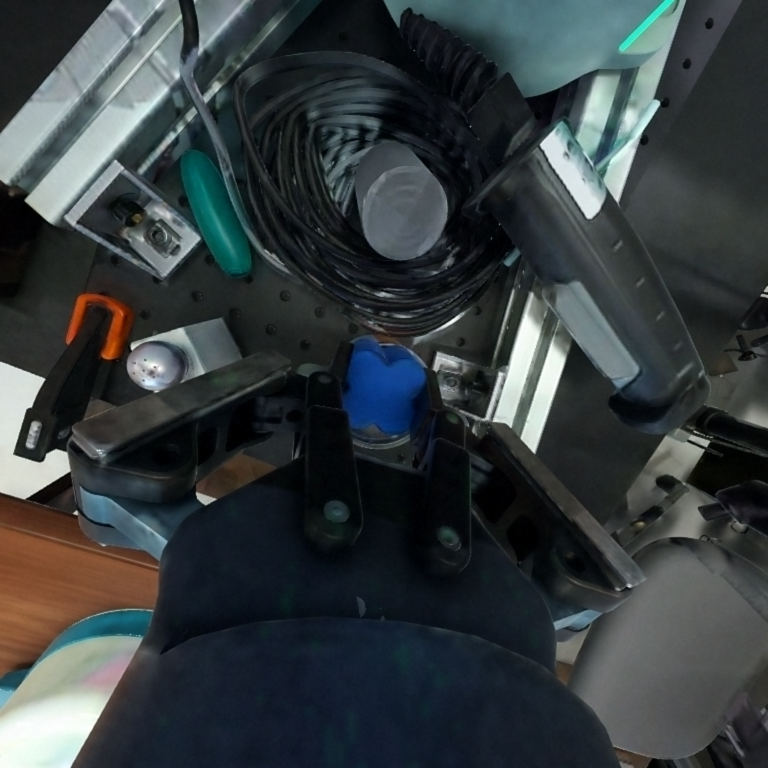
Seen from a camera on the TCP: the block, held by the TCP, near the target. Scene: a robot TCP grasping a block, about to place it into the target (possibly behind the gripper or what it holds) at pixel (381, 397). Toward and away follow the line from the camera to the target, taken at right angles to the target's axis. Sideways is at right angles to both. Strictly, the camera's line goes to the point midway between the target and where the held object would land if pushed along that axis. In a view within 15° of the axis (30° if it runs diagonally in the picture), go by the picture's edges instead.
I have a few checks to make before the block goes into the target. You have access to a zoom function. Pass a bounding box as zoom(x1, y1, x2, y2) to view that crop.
zoom(240, 260, 480, 500)
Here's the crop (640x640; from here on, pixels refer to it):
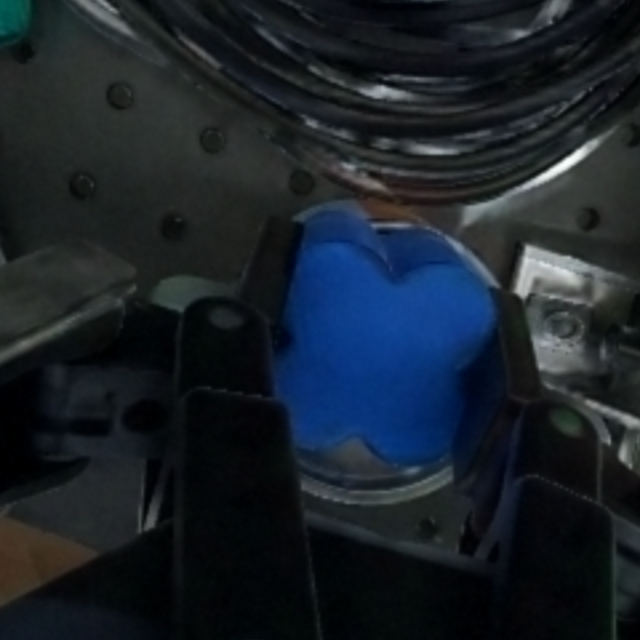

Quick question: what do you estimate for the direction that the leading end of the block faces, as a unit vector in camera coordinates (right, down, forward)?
[-0.06, -0.26, 0.96]

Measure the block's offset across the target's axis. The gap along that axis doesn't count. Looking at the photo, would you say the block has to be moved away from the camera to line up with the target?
Yes

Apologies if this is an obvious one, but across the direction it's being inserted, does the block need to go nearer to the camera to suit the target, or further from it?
further

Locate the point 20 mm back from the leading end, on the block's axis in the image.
(370, 327)

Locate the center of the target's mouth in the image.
(376, 367)

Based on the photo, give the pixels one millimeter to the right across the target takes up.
4.6

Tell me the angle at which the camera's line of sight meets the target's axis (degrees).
18

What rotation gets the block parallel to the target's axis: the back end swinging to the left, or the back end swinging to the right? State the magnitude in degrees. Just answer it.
3° right

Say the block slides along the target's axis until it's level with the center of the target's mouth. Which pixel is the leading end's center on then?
(364, 301)

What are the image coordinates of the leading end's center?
(365, 303)
